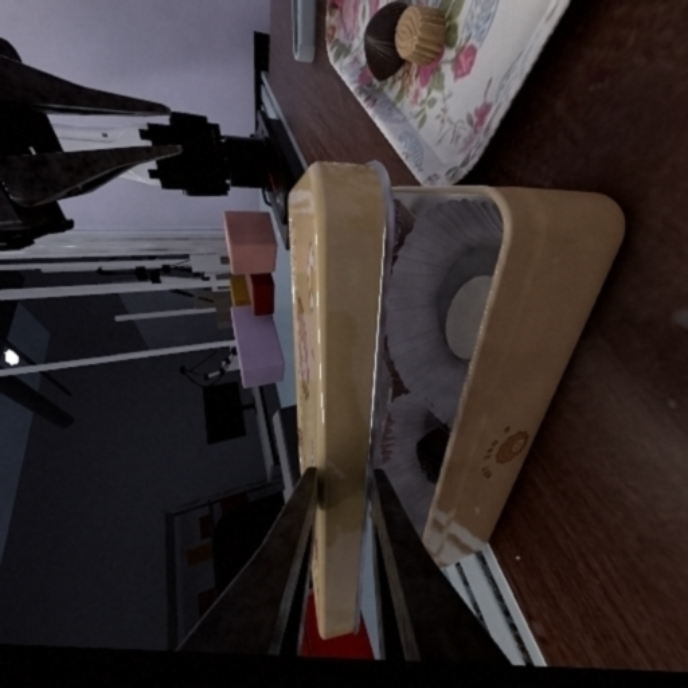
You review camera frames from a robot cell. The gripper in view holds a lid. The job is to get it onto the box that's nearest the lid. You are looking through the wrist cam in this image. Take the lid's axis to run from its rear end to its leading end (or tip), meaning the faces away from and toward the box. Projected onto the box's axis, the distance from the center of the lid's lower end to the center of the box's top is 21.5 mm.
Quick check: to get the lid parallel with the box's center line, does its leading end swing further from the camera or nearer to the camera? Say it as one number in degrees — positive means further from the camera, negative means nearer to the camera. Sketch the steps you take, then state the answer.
If it were straight, the lid would be seen about 72° from end-on
It's seen about 80° from end-on
Its rear end leans 80 - 72 = 8° further from the camera, so its leading end points nearer to the camera
Final answer: 8
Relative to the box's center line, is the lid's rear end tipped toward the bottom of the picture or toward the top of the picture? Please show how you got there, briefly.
Leading end at [335, 397]
10 mm back along its center line: [316, 399]
If it were straight, that would be at [317, 401]
The difference has a component of 2.3 px toward the top of the picture
At about 2.03 px/mm, that's 2.3 / 2.03 = 1.1 mm
Its rear end leans asin(1.1 / 10) = 6° that way, so its leading end points toward the bottom of the picture
Final answer: Up
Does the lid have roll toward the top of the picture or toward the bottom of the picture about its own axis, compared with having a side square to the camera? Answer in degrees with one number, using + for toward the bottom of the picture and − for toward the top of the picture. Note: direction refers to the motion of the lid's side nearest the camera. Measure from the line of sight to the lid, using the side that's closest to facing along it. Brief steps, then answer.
Across its leading end, its midline runs from [333, 525] to [339, 180]
Square to the camera, that would run from [356, 615] to [319, 224]
So it's rolled about 34° toward the bottom of the picture
Final answer: 34
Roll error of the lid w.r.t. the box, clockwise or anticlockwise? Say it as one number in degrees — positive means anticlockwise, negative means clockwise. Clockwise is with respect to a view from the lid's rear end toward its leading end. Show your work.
Across its leading end, its midline runs from [333, 525] to [339, 180]
Matched to the box, that would run from [331, 516] to [343, 178]
So it's rolled about 4° anticlockwise
Final answer: 4
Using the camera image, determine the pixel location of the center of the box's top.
[373, 386]
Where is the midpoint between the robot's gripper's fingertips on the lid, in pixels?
[344, 480]
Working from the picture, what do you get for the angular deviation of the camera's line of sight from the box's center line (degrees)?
65°
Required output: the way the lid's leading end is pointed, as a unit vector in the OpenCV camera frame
[0.98, -0.06, 0.21]
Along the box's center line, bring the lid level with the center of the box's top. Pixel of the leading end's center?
[373, 389]
